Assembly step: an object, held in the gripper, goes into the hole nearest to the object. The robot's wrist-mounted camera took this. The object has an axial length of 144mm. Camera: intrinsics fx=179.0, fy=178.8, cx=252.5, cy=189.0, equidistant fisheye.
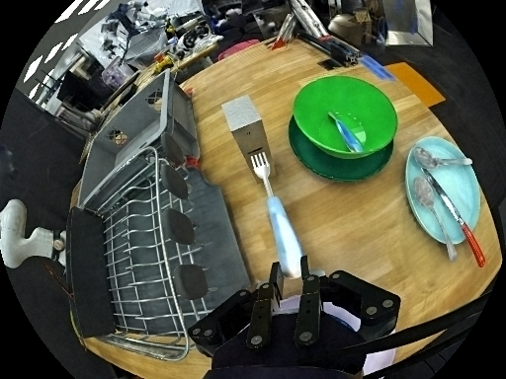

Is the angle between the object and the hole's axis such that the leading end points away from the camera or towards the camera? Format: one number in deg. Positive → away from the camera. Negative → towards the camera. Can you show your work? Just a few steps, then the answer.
If it were straight, the object would be seen about 55° from end-on
It's seen about 60° from end-on
Its back end leans 60 - 55 = 5° away from the camera, so its leading end points towards the camera
Answer: -5
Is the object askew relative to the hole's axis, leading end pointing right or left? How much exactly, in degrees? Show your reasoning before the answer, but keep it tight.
Leading end at [257, 154]
50 mm back along its center line: [270, 192]
If it were straight, that would be at [272, 190]
The difference has a component of 3.3 px left
At about 0.94 px/mm, that's 3.3 / 0.94 = 3.5 mm
Its back end leans asin(3.5 / 50) = 4° that way, so its leading end points right
Answer: 4 deg right
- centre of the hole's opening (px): [255, 150]
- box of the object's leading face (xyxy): [250, 151, 264, 156]
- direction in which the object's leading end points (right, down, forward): [-0.26, -0.90, 0.34]
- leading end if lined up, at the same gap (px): [257, 155]
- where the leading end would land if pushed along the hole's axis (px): [255, 148]
